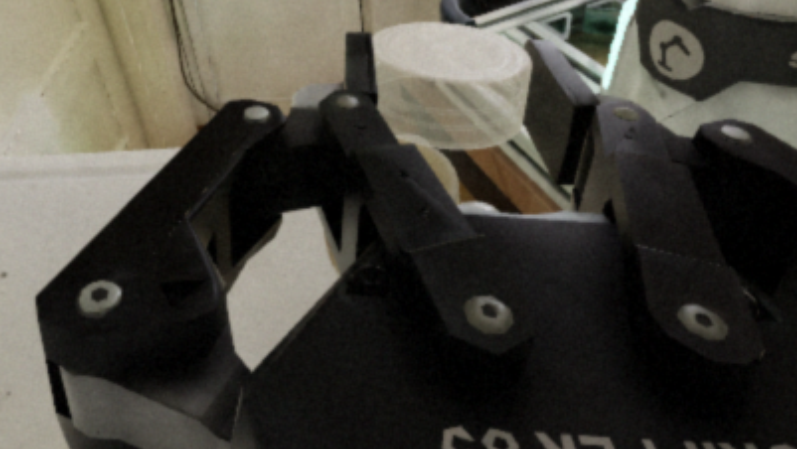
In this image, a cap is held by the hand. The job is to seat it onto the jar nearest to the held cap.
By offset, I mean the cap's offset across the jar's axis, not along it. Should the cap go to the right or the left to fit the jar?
It should go to the left.
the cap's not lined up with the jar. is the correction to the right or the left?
to the left
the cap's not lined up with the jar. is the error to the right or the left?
to the right
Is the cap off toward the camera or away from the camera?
away from the camera
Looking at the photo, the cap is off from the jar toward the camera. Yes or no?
No
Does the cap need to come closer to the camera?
Yes.
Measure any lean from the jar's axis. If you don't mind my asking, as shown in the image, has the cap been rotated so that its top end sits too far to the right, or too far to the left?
Its top end sits 8° too far to the right.
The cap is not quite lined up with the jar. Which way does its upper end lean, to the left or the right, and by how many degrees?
To the right, 8°
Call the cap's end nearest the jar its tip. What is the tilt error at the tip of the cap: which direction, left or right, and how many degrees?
Left, 8°
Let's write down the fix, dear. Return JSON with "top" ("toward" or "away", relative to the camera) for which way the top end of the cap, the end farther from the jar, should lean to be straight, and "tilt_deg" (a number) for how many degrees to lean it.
{"top": "toward", "tilt_deg": 11}
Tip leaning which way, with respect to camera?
Toward the camera.
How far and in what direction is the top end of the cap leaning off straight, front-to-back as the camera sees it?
11° away from the camera
